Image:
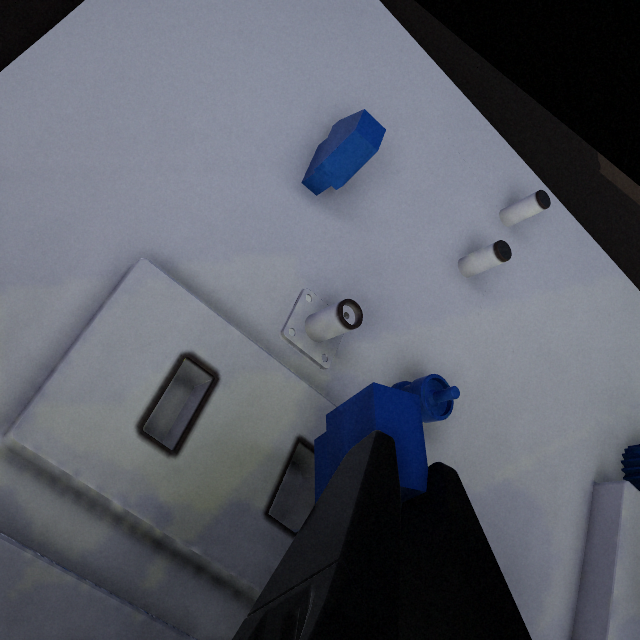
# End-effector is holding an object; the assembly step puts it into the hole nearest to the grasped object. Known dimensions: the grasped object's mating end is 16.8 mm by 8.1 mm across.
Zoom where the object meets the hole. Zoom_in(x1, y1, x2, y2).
zoom_in(230, 310, 490, 570)
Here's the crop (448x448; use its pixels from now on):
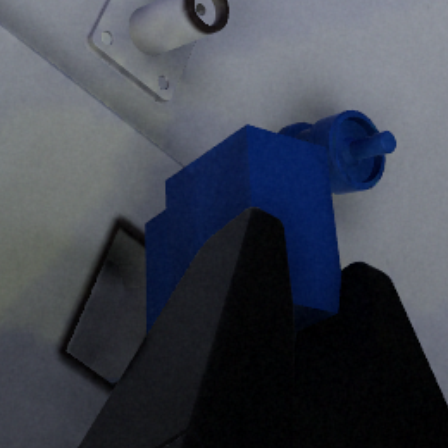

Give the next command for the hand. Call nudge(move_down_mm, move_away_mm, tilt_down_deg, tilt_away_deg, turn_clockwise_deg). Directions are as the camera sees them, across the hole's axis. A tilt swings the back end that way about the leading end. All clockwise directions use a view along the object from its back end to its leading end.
nudge(1.5, 2.0, 12, 1, 20)

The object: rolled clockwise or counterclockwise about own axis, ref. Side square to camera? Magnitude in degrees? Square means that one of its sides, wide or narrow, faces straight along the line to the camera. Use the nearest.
Clockwise, 33°

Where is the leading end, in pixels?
[171, 288]

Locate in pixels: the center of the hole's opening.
[124, 307]

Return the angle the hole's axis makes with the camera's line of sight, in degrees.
35°

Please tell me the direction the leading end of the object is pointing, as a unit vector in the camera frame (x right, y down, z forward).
[-0.53, 0.48, 0.70]

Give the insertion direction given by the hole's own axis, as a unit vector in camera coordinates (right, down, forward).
[-0.59, 0.28, 0.76]

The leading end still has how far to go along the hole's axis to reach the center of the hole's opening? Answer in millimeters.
13.9 mm

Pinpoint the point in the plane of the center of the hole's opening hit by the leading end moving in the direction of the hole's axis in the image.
[111, 298]
